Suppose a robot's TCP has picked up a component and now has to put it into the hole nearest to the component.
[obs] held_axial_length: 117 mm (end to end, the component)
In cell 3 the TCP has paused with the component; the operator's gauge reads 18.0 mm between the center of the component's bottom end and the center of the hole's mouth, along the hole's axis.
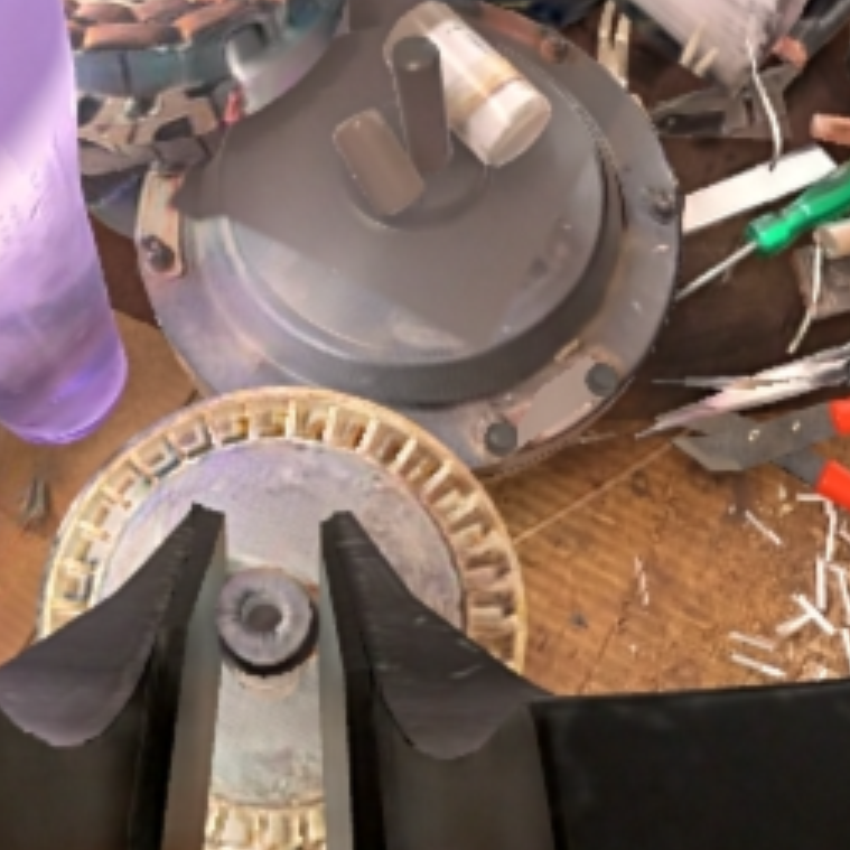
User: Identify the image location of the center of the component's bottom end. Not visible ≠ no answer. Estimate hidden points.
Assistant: (270, 671)
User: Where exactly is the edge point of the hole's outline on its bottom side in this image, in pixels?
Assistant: (276, 673)
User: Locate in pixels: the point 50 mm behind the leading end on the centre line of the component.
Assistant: (268, 654)
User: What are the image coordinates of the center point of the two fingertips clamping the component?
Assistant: (268, 503)
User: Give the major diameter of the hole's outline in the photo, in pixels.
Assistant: 108 px
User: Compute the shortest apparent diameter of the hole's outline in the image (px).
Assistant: 105 px
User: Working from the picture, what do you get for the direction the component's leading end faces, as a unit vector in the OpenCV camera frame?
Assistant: [0.02, 0.38, 0.93]
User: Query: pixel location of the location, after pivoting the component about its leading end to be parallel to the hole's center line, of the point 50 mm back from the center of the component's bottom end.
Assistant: (246, 651)
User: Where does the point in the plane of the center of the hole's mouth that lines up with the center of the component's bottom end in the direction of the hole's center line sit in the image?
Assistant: (276, 677)
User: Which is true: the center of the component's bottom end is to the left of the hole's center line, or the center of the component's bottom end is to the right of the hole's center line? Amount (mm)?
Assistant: left, 0.1 mm
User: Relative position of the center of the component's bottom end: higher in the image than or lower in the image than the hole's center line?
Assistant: lower
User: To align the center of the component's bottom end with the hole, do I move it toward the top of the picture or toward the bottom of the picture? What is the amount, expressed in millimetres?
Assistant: up, 14.6 mm
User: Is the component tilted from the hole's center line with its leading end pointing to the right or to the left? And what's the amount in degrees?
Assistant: left, 4.6°
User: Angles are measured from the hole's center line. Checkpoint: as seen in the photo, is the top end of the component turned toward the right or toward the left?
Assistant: right
